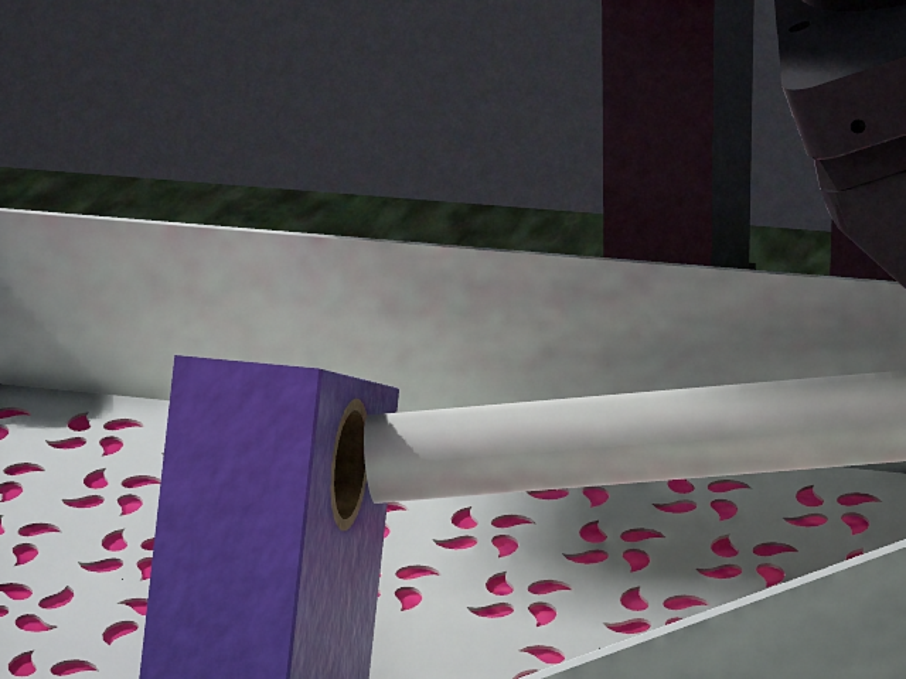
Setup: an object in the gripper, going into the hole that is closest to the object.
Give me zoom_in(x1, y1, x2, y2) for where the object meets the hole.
zoom_in(250, 269, 660, 679)
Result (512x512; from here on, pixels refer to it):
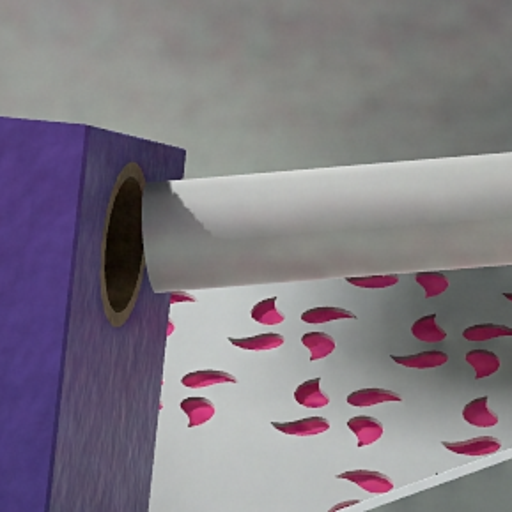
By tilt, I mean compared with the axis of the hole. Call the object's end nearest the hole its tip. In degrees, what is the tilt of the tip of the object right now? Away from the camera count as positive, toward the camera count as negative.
-6°
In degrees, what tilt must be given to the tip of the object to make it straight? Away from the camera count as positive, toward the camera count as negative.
+6°
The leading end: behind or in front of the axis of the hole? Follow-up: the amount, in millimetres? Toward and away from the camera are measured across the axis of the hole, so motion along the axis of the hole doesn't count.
2.7 mm in front
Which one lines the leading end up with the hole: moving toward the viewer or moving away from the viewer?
Away
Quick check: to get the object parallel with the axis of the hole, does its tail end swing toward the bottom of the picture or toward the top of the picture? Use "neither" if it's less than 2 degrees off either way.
Down
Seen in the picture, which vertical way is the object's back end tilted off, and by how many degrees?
Up, 10°
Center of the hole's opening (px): (125, 244)
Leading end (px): (151, 237)
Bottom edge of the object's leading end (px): (155, 293)
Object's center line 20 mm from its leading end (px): (277, 227)
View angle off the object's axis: 81 degrees
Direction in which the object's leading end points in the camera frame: [-0.99, 0.09, 0.13]
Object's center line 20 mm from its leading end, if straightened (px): (274, 250)
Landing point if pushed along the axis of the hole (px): (121, 234)
